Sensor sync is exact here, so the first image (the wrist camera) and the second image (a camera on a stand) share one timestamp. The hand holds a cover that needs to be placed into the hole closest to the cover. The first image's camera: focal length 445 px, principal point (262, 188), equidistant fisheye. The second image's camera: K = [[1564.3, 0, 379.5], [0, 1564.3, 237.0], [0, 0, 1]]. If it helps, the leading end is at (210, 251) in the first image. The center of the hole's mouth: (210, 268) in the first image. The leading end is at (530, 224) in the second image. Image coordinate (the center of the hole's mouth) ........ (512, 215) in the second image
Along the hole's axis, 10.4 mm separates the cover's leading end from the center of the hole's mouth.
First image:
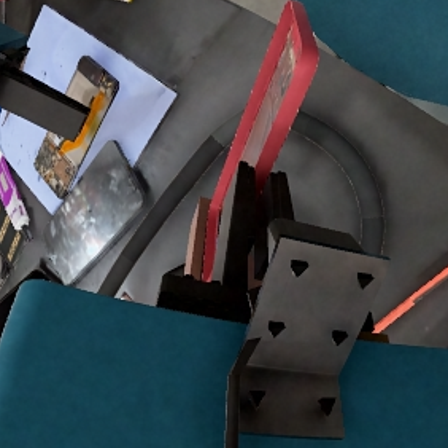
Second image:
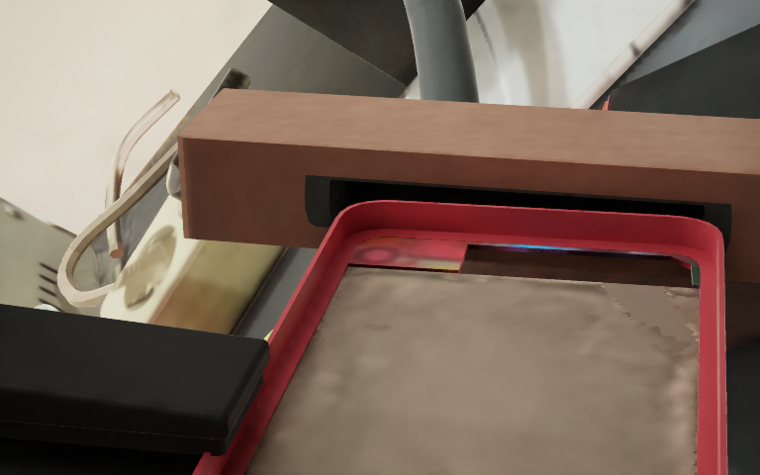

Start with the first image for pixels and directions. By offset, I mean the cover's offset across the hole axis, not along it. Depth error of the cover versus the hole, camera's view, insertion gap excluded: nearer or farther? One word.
farther
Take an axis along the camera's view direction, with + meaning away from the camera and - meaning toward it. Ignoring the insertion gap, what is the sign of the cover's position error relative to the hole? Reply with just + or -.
+
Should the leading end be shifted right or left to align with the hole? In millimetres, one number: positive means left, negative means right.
-4
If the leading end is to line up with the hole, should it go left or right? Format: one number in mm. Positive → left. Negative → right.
-4
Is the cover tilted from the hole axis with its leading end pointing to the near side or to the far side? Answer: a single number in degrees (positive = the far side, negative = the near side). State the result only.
-1
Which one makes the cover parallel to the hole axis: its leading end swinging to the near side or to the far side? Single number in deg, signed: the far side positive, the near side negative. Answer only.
1
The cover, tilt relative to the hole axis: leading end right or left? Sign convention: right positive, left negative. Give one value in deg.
-1
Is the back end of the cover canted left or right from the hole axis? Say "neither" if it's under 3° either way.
neither
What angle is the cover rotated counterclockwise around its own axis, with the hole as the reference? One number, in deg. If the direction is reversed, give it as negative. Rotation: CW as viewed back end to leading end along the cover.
1
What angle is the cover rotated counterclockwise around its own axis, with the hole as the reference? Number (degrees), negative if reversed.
1
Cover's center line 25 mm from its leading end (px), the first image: (220, 224)
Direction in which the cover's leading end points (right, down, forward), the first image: [-0.33, 0.72, 0.61]
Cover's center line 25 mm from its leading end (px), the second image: (516, 279)
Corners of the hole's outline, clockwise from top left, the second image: (328, 179), (705, 205), (702, 252), (329, 224)
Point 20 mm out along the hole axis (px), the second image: (498, 254)
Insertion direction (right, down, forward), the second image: [0.21, -0.39, 0.90]
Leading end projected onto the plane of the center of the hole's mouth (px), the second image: (537, 204)
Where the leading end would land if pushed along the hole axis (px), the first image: (206, 261)
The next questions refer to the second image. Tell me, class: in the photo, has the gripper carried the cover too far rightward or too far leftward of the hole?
It has carried it too far rightward.
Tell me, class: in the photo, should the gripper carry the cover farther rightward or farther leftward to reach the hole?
It should carry it farther leftward.
